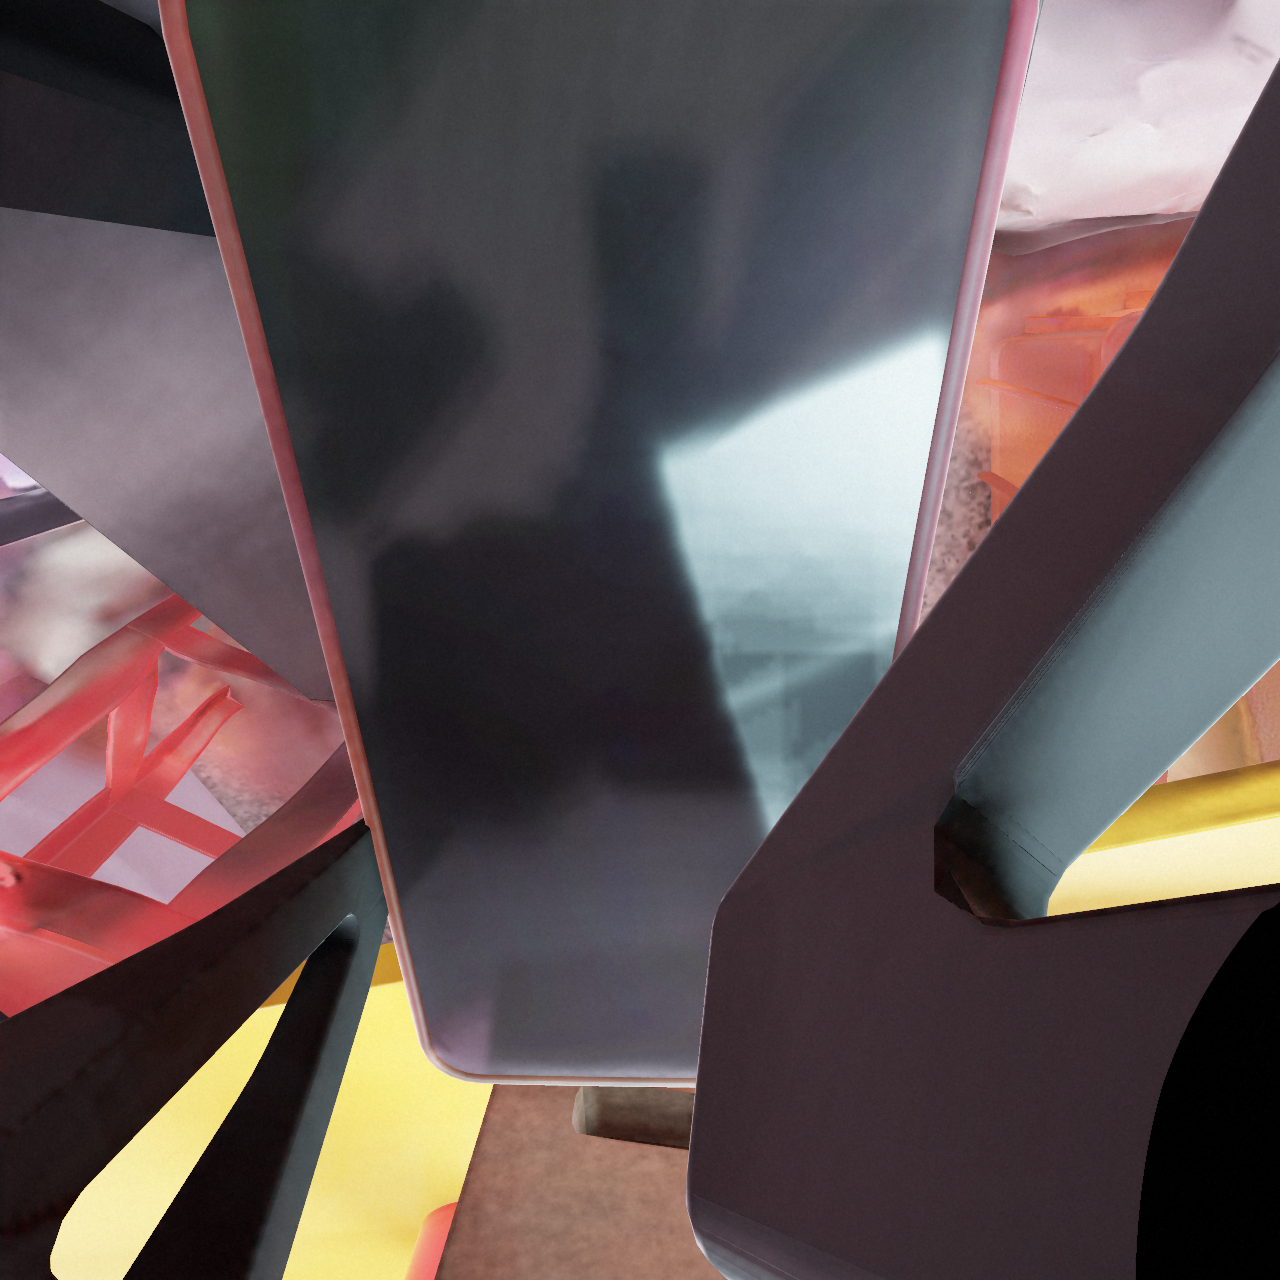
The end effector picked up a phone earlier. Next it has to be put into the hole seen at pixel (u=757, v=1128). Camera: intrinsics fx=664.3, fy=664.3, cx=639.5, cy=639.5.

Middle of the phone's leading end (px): (626, 1069)
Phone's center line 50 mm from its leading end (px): (622, 878)
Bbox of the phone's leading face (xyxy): [462, 1048, 794, 1092]
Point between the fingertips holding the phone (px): (623, 847)
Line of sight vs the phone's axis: 31°
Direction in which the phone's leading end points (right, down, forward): [0.01, 0.90, 0.43]
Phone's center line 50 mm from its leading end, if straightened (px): (620, 881)
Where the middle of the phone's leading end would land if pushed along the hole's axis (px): (629, 1144)
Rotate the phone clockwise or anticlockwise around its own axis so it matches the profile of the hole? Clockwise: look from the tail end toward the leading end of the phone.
Clockwise
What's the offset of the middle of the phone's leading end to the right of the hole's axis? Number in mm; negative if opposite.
-27.0
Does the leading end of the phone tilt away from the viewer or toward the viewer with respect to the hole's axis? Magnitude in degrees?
Toward, 1°
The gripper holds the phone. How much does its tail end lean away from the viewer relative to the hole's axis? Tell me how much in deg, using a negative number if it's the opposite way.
1
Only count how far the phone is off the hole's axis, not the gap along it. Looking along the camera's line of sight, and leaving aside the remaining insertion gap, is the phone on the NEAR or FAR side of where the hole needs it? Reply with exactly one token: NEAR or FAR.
NEAR
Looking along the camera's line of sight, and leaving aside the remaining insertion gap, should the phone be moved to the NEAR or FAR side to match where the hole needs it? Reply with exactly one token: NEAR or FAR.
FAR
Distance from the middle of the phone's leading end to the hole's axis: 27.7 mm
